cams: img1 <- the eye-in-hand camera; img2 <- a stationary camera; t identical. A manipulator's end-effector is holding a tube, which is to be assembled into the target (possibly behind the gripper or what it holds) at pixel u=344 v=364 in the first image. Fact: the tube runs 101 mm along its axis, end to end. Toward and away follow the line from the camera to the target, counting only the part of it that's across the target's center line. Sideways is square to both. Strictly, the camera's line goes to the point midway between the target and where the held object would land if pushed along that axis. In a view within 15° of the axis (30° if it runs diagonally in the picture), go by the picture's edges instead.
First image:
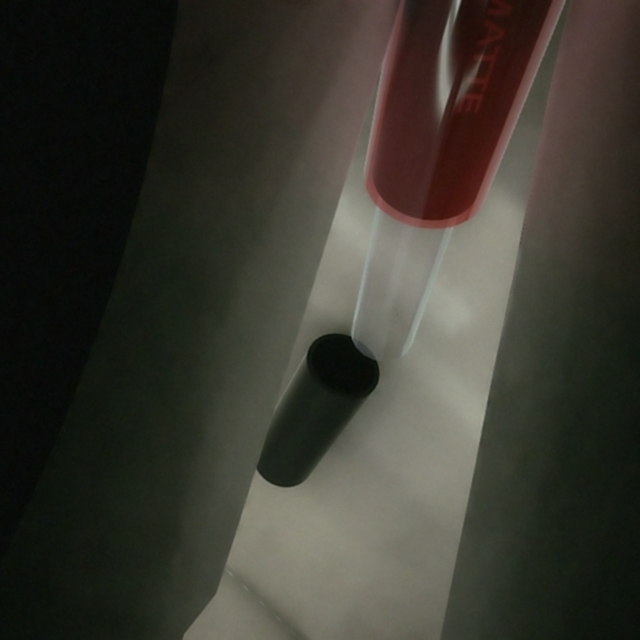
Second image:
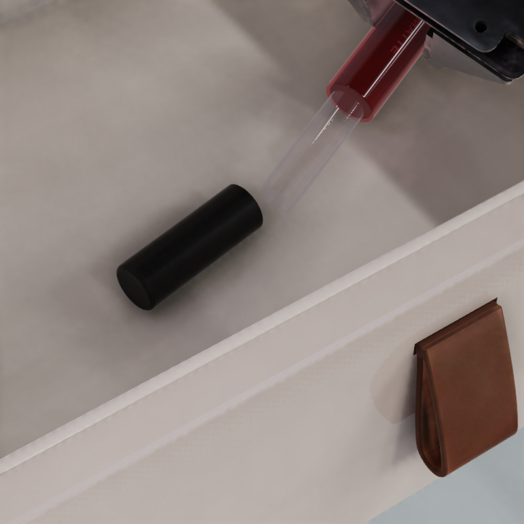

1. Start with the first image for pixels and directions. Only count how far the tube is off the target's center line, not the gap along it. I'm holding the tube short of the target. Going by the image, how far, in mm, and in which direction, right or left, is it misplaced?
2.4 mm, right

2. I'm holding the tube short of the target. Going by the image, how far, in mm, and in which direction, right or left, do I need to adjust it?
2.4 mm, left

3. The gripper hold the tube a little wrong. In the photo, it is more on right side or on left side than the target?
Right side

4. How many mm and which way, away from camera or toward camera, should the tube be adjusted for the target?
2.5 mm toward the camera.

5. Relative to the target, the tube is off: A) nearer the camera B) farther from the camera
B

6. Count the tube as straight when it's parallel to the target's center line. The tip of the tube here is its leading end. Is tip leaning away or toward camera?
away

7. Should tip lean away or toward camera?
toward

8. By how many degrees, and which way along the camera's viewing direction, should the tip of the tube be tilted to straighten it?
12° toward the camera

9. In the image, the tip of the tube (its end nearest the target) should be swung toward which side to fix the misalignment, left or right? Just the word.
left
